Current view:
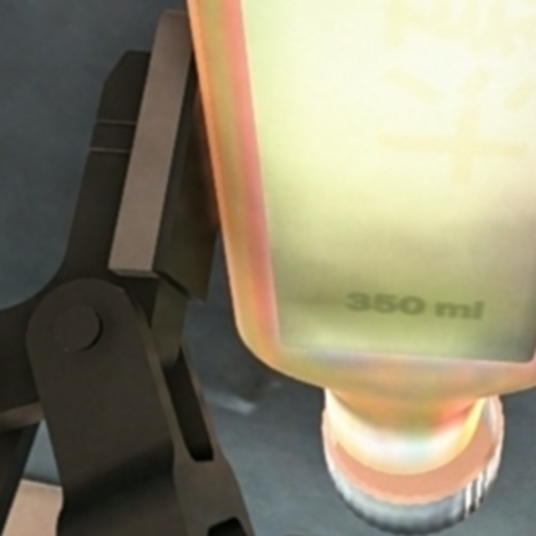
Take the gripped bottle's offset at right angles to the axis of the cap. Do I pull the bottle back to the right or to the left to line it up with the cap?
right

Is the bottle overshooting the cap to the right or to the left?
left

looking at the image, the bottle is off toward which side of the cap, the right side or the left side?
the left side

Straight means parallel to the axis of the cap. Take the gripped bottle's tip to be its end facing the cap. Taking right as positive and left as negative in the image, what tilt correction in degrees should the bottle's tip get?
3°

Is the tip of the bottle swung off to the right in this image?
No.
